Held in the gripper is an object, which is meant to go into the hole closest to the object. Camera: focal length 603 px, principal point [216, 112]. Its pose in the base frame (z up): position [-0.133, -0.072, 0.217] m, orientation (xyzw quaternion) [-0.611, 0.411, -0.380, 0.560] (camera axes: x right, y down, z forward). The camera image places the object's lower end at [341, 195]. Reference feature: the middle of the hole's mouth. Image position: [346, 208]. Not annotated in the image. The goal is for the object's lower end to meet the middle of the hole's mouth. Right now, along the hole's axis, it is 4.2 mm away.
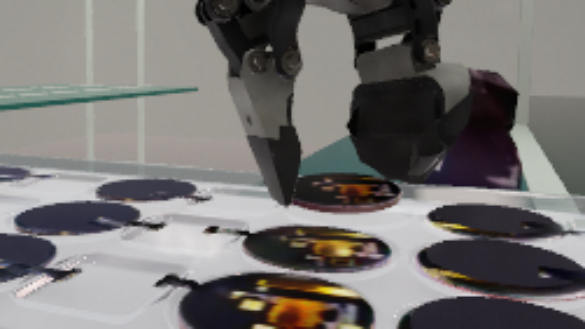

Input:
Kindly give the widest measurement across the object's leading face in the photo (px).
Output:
118
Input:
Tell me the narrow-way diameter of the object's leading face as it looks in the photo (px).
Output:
35
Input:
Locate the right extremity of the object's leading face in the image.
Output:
[401, 197]
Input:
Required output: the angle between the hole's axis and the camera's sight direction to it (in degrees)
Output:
76
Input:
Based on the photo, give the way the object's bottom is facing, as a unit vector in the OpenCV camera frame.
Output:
[0.04, 0.99, 0.17]
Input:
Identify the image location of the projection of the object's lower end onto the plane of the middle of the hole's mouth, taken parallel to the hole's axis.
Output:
[341, 205]
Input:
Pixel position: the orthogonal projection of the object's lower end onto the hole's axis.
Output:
[346, 197]
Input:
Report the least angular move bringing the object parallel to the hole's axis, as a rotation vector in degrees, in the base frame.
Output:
[0, 5, 0]
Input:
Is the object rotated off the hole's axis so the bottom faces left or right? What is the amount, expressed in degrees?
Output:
1° right
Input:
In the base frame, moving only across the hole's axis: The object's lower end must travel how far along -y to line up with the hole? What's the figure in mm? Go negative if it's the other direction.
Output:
+2.6
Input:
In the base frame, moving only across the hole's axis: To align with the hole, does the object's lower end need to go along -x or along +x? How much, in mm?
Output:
Unclear from this view: probably between 9.0 mm -x and 5.0 mm +x. A closer look or another angle would help.
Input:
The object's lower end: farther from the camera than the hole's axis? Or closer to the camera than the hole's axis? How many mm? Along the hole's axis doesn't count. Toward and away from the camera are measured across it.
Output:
Hard to tell from this view: probably between 8.0 mm closer and 8.0 mm farther. A closer look or another angle would help.
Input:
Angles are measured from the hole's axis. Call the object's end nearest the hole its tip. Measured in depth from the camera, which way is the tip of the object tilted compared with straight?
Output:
Away from the camera
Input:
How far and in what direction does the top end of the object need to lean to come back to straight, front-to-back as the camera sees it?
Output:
5° away from the camera
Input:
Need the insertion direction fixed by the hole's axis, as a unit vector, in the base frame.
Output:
[0.00, 0.00, -1.00]
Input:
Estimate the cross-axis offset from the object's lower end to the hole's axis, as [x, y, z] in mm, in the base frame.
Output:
[-3.4, -2.6, 0.0]
